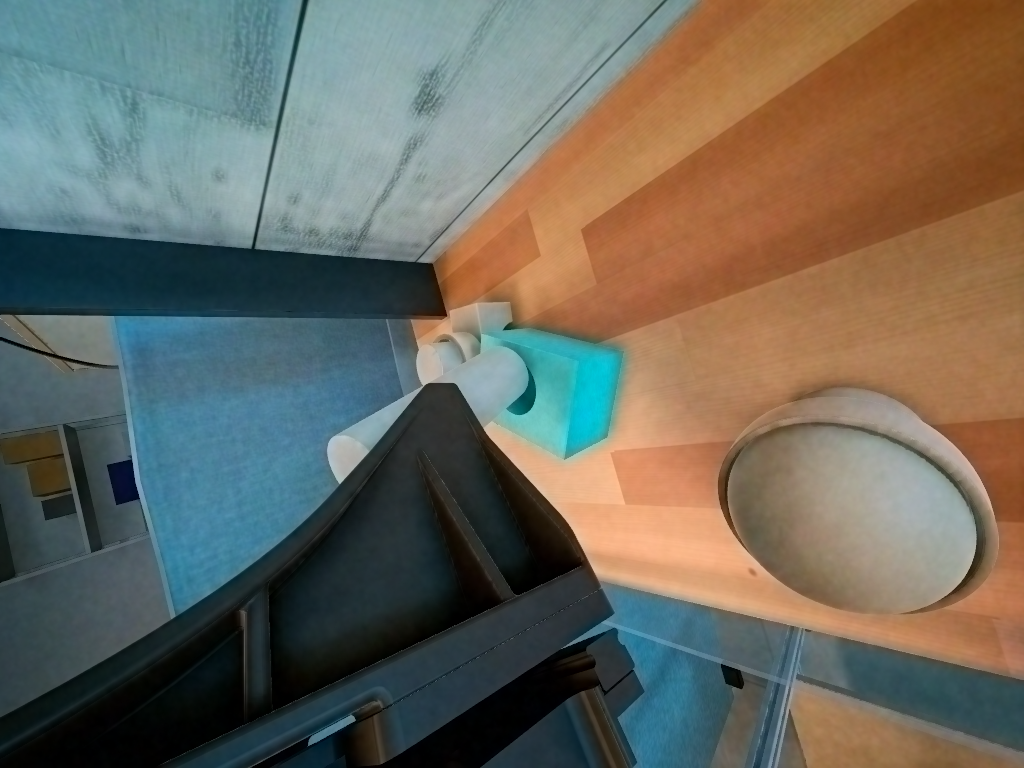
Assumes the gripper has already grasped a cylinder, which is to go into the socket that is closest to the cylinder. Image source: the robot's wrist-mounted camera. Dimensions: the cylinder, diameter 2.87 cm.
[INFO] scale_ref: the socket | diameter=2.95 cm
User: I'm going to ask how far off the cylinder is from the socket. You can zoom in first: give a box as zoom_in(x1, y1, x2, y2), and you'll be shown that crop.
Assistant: zoom_in(420, 300, 560, 440)
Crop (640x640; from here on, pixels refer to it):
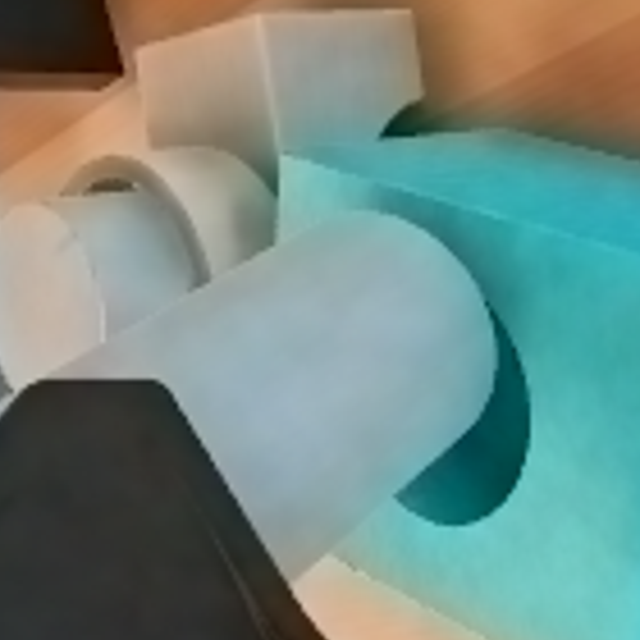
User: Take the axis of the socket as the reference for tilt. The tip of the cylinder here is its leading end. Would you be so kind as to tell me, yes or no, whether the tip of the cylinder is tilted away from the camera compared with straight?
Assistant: Yes
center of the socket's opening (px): [433, 399]
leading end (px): [382, 333]
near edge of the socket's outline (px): [526, 380]
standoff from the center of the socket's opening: 5 mm
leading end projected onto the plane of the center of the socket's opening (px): [415, 327]
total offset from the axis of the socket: 8 mm
